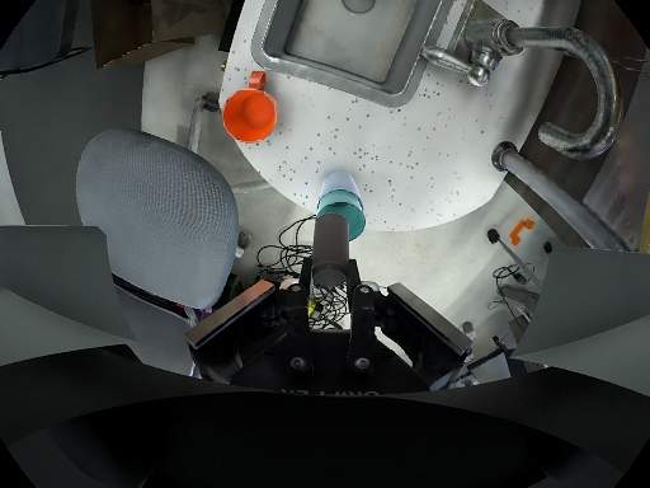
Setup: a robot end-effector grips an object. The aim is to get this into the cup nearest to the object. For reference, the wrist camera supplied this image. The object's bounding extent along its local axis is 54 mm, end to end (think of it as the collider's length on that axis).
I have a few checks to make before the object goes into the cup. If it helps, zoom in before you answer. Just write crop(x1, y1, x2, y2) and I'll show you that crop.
crop(230, 100, 440, 310)
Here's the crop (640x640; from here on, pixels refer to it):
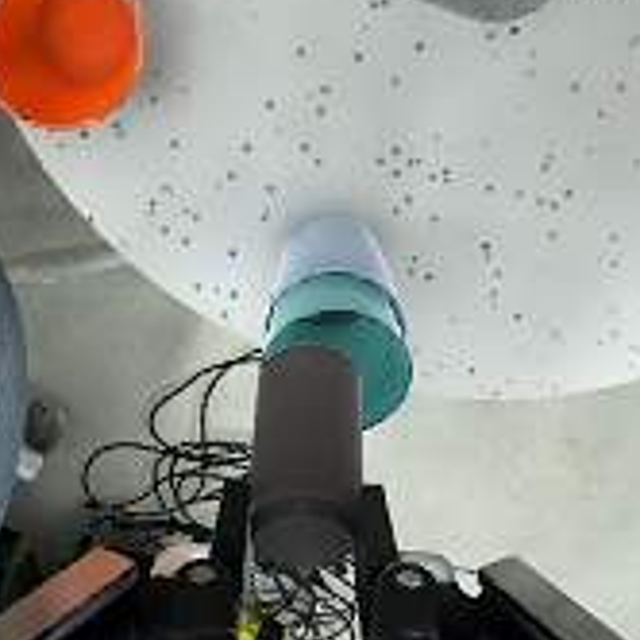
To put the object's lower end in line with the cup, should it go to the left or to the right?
right
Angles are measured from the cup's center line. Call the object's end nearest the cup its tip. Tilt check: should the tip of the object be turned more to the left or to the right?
left
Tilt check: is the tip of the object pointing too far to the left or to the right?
right
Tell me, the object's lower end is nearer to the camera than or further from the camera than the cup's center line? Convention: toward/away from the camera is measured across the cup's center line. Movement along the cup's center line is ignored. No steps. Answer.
nearer
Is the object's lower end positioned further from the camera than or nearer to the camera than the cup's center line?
nearer
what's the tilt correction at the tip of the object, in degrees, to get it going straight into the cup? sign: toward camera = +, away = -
-13°
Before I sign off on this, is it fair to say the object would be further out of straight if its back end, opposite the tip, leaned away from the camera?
Yes
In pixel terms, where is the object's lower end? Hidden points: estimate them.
[310, 372]
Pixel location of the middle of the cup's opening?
[336, 376]
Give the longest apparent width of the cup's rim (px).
145 px
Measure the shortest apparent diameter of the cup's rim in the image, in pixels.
120 px
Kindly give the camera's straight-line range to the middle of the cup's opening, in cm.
24.8 cm
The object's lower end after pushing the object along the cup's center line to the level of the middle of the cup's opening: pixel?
[309, 322]
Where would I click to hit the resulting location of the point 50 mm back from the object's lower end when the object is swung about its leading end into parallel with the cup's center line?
[311, 497]
